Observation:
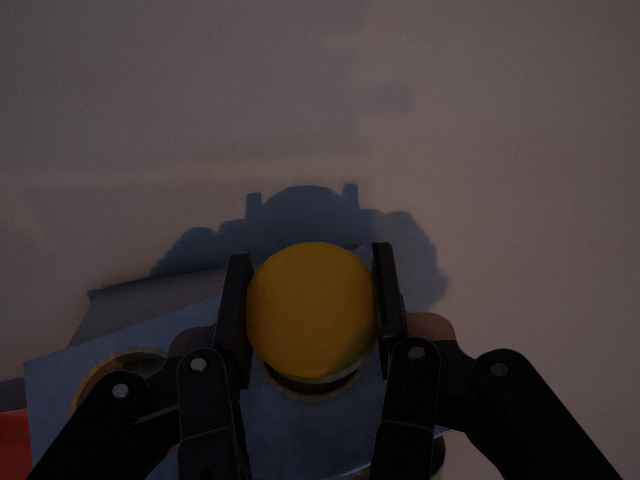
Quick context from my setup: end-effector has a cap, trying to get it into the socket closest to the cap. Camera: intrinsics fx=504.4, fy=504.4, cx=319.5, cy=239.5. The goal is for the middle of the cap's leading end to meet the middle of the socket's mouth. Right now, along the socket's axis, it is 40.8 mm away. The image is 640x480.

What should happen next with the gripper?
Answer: Tilt the cap's tail end 4° to the right and 5° further from the camera, pivoting on its leading end. Move the cap 1.7 mm to the left and 5.1 mm further from the camera. Then slide it straight in.
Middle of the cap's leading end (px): (315,318)
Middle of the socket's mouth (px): (312,340)
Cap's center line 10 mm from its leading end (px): (313,310)
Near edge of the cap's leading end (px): (320,384)
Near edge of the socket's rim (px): (315,395)
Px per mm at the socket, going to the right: 2.5
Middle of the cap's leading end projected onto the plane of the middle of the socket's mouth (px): (317,353)
